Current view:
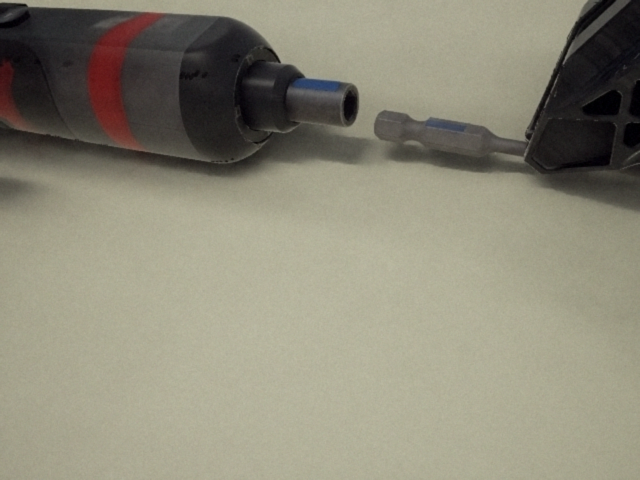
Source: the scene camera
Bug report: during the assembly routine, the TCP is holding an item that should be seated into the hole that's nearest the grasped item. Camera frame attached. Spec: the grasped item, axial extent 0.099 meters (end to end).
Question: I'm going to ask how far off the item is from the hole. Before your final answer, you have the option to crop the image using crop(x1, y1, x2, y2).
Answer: crop(280, 20, 500, 240)
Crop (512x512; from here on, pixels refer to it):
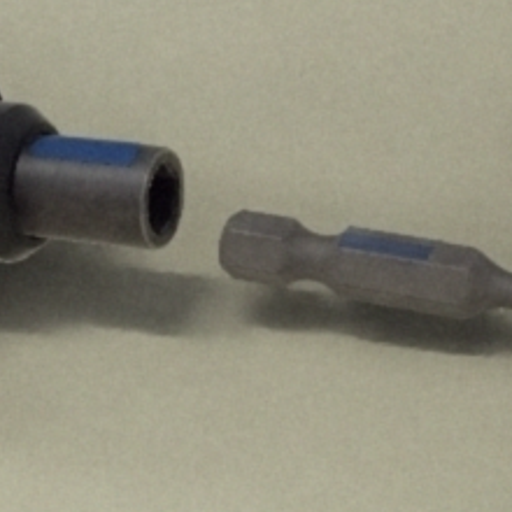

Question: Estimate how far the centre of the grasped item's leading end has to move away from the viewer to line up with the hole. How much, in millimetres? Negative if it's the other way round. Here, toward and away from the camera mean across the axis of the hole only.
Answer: -6.6

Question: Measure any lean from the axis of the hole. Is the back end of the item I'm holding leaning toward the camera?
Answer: No.

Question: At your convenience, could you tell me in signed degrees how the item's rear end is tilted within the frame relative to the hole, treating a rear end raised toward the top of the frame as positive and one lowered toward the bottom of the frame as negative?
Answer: -3°

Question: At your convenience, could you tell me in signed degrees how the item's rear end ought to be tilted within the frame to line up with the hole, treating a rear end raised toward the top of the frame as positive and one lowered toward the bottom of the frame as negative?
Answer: +3°
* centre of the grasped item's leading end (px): (227, 242)
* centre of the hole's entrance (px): (164, 199)
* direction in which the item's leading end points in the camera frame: [-0.91, -0.22, 0.36]
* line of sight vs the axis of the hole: 65°
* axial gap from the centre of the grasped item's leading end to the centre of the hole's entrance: 4.6 mm
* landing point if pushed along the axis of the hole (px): (186, 237)
